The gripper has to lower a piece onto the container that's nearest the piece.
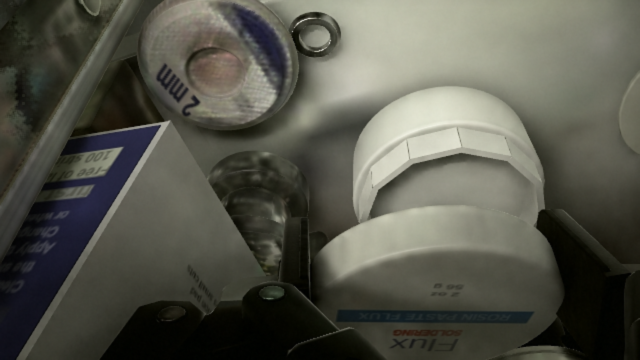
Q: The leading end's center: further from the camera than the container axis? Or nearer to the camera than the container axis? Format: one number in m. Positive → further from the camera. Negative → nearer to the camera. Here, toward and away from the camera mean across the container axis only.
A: -0.0128
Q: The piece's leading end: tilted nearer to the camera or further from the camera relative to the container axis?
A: nearer
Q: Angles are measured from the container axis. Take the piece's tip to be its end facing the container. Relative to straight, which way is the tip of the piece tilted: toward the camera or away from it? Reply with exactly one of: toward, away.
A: toward
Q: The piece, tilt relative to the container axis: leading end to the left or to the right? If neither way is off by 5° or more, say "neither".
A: neither
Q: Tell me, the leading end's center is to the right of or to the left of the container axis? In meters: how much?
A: 0.0101 m left
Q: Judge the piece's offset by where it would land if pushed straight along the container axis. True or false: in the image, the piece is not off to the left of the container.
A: False
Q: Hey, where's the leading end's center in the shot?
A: (426, 277)
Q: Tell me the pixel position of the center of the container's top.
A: (452, 219)
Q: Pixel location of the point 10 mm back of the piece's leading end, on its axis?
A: (432, 311)
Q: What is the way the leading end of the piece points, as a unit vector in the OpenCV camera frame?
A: [-0.03, -0.76, 0.65]
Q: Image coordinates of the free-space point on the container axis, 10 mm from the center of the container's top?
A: (457, 243)
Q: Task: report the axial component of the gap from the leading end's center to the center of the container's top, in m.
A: 0.0311
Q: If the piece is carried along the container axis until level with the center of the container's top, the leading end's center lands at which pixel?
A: (413, 196)
